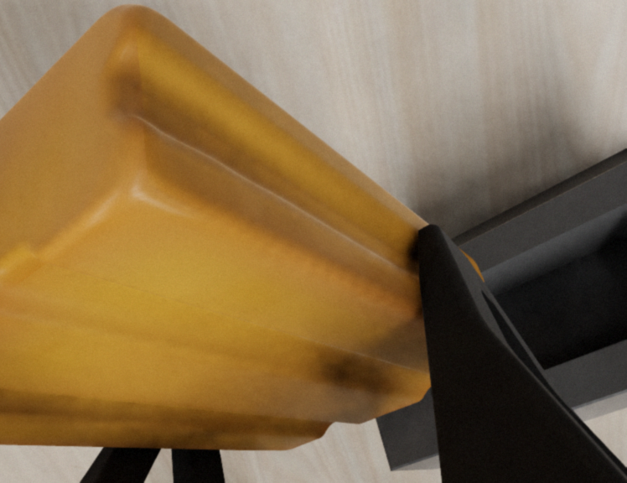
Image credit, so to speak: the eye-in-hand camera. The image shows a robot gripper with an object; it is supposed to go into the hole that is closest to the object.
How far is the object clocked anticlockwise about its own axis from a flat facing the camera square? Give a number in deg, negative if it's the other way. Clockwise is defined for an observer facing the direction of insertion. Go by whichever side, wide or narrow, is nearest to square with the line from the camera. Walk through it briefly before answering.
Across its leading end, its midline runs from [362, 314] to [391, 413]
Square to the camera, that would run from [389, 310] to [363, 413]
So it's rolled about 35° anticlockwise
Answer: 35
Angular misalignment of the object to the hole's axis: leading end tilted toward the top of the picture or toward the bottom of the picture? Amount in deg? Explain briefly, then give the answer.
Leading end at [376, 361]
50 mm back along its center line: [253, 326]
If it were straight, that would be at [253, 327]
The difference has a component of 1.1 px toward the top of the picture
At about 5.11 px/mm, that's 1.1 / 5.11 = 0.2 mm
Its tail end leans asin(0.2 / 50) = 0° that way
Answer: 0°
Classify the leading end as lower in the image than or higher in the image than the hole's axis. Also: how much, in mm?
lower, 31.6 mm
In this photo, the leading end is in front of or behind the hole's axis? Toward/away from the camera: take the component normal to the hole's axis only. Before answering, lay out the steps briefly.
Leading end at [376, 361], hole at [533, 308]
Gap along the axis ≈ 34.2 mm
Pushed straight in, it lands at [429, 375]
Its miss has a component of 67.8 px away from the viewer
Scale that way ≈ 3.3 px/mm
Offset = 67.8 / 3.3 = 20.5 mm
Answer: behind
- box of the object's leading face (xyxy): [270, 260, 521, 452]
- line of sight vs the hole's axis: 18°
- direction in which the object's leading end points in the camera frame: [0.59, 0.31, 0.75]
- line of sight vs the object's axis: 30°
